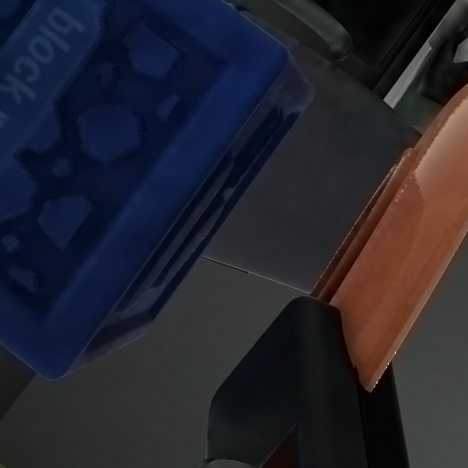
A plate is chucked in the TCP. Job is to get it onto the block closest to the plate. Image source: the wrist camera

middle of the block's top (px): (208, 218)
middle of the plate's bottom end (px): (314, 294)
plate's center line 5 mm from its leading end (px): (342, 312)
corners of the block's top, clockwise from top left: (295, 57), (321, 92), (141, 340), (51, 391)
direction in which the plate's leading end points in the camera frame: [-0.84, -0.54, 0.04]
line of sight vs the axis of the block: 83°
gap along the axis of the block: 19.9 mm
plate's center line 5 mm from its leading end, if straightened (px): (341, 314)
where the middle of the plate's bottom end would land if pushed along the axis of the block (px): (206, 214)
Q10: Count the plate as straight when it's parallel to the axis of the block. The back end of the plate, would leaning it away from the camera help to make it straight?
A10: No
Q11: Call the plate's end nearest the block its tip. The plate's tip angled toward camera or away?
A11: toward
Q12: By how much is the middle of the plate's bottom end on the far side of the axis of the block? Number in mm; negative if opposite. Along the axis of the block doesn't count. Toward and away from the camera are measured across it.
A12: -3.8
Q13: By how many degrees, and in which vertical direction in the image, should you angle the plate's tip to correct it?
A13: 3° up
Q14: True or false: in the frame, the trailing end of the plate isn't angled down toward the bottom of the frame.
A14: True
